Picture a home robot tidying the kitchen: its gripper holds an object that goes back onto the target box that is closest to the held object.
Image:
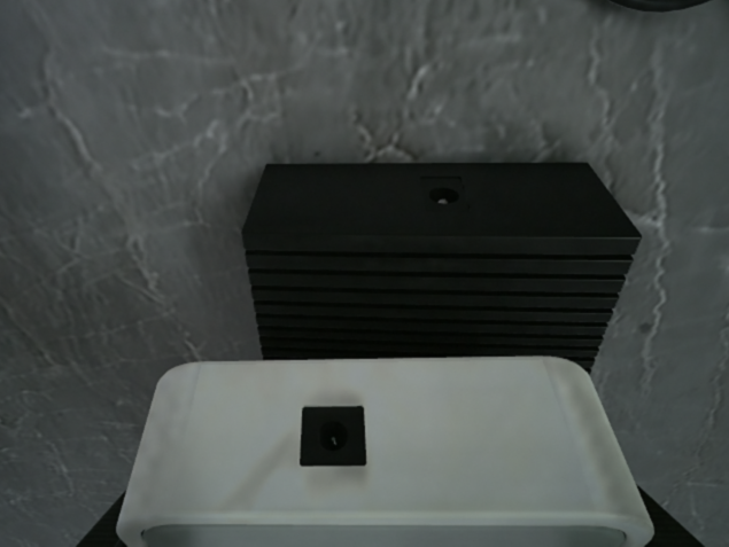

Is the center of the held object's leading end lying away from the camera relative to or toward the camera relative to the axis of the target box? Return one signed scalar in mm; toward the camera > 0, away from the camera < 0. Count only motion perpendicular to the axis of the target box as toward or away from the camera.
11
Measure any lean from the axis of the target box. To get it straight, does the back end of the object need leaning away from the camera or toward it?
Toward the camera
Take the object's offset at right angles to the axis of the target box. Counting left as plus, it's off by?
10 mm
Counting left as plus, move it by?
-10 mm
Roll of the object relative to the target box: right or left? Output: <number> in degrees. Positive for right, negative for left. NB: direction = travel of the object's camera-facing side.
-0.2
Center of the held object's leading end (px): (367, 483)
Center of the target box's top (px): (412, 466)
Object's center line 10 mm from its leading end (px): (369, 535)
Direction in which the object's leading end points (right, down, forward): [0.02, -0.67, 0.74]
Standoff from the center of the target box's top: 11 mm
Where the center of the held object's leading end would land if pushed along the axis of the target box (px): (367, 438)
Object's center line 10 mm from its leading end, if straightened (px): (367, 533)
